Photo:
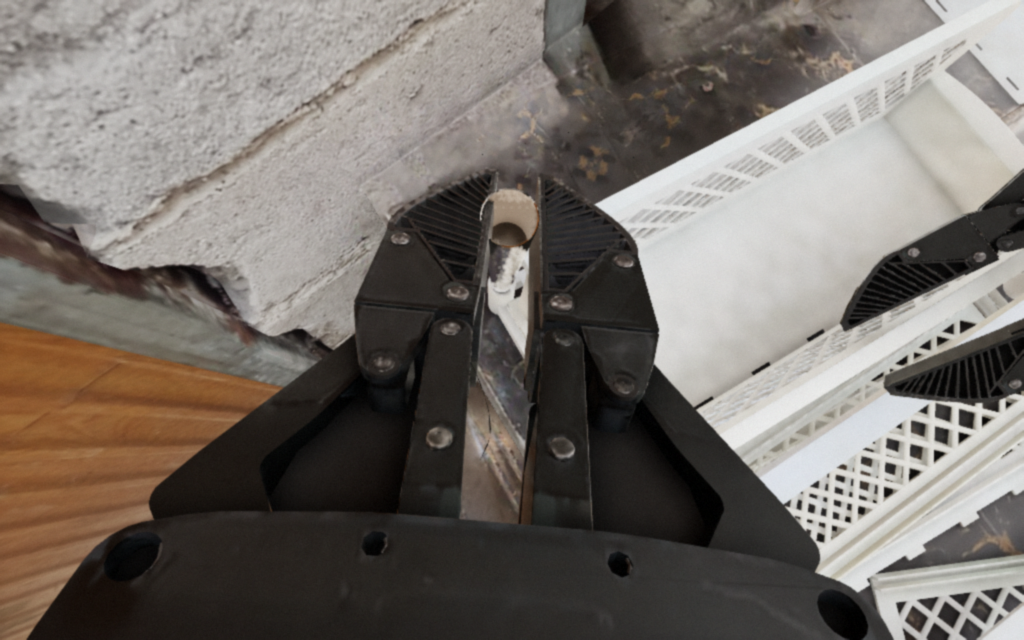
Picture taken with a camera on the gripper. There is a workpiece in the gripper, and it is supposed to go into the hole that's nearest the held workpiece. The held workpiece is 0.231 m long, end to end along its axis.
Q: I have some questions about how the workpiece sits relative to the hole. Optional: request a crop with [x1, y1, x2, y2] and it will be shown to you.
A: [450, 220, 550, 320]
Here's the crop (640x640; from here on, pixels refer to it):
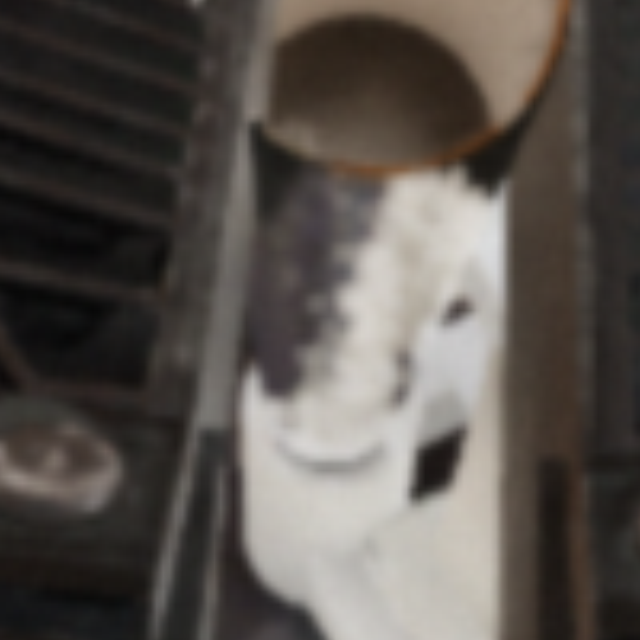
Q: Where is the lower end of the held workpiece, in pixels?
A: (332, 392)
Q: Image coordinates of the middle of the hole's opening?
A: (330, 405)
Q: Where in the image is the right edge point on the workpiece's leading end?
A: (401, 395)
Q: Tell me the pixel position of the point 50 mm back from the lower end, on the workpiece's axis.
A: (336, 355)
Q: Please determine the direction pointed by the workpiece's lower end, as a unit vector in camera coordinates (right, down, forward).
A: [-0.03, -0.01, 1.00]
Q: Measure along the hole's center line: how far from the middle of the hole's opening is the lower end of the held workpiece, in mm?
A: 3.6 mm
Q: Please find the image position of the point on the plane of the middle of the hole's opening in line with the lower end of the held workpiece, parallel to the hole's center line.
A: (331, 402)
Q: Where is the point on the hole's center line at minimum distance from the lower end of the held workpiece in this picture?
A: (330, 395)
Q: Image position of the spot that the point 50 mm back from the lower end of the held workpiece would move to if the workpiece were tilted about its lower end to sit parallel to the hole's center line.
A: (340, 228)
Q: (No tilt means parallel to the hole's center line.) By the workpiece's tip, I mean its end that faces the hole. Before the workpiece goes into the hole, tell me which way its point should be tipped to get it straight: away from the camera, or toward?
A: Toward
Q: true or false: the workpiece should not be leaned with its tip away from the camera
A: true
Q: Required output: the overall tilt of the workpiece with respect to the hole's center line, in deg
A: 14 degrees
